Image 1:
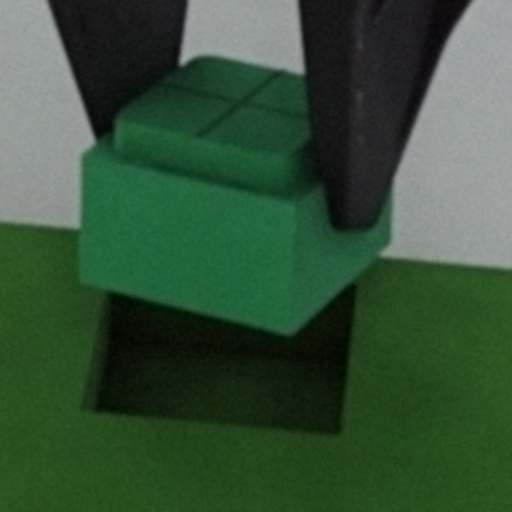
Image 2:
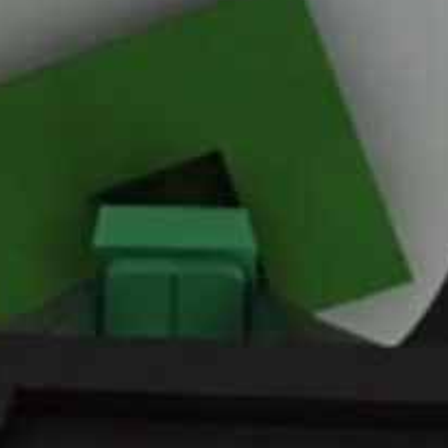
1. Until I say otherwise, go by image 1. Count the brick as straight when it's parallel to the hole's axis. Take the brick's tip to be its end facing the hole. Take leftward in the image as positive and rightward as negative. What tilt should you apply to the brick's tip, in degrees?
2°

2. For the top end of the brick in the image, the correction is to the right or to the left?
right

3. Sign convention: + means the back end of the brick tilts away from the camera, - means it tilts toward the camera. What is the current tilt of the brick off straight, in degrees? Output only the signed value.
+9

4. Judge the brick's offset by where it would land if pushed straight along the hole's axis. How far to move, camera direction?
3 mm toward the camera.

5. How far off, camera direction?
3 mm too far from the camera.

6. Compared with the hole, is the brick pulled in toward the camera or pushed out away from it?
Pushed out

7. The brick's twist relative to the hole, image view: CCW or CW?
CW

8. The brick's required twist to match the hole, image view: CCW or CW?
CCW

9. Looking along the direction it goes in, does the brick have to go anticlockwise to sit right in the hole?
Yes

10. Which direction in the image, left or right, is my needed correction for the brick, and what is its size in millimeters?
Left, 1 mm

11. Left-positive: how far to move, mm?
1 mm

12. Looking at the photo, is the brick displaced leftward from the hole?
No
